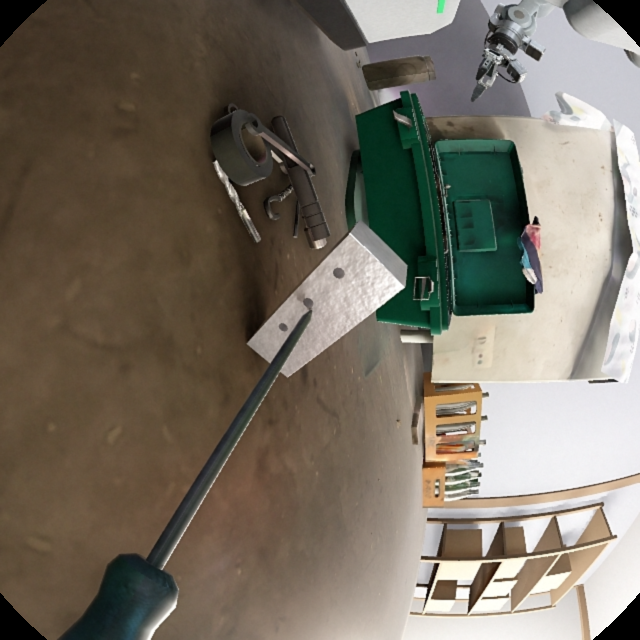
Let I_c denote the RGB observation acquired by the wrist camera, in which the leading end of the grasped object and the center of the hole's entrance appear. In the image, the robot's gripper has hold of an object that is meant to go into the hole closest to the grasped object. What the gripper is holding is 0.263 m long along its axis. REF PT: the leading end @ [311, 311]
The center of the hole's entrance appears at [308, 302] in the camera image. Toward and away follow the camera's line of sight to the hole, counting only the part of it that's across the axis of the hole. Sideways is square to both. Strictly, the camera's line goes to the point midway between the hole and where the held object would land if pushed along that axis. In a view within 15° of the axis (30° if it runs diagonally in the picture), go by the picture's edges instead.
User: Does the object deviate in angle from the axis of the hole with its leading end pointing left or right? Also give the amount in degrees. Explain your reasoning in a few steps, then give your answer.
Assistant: Leading end at [311, 311]
50 mm back along its center line: [275, 366]
If it were straight, that would be at [276, 367]
The difference has a component of 1.0 px left
At about 2.15 px/mm, that's 1.0 / 2.15 = 0.5 mm
Its back end leans asin(0.5 / 50) = 1° that way, so its leading end points right
Answer: 1° right
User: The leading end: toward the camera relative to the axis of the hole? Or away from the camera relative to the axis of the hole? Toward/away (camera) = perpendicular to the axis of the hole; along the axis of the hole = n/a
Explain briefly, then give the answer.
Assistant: Leading end at [311, 311], hole at [308, 302]
Gap along the axis ≈ 0.3 mm
Pushed straight in, it lands at [311, 310]
Its miss has a component of 5.3 px away from the camera
Scale that way ≈ 1.35 px/mm
Offset = 5.3 / 1.35 = 3.9 mm
Answer: Away
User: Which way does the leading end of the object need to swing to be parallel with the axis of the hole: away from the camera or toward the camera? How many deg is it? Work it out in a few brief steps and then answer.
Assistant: If it were straight, the object would be seen about 38° from end-on
It's seen about 38° from end-on
Its back end leans 38 - 38 = 0°
Answer: 0°
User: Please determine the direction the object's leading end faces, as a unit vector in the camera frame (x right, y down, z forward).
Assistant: [0.31, -0.54, 0.79]
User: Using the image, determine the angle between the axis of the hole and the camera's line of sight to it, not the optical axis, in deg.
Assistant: 37
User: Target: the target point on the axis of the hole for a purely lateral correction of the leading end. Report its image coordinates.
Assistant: [308, 303]
